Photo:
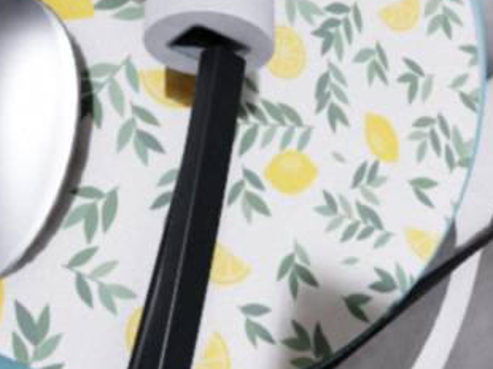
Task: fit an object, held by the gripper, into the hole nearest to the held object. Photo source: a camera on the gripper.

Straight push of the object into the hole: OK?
No. Tilt the object's tail end 6° right and 4° toward the camera, pivoting on its leading end. Twist it 5° counterclockwise, as seen from its tail end. Move the object 2.8 mm left. Then slide it straight in.
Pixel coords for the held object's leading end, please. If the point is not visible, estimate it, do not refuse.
[224, 53]
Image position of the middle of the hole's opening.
[208, 46]
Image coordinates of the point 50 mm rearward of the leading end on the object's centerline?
[175, 326]
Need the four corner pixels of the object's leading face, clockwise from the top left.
[199, 49], [218, 41], [248, 59], [228, 65]
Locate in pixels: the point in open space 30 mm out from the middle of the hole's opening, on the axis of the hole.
[199, 200]
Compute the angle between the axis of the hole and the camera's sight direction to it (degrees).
57°
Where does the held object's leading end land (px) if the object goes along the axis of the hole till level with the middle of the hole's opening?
[224, 47]
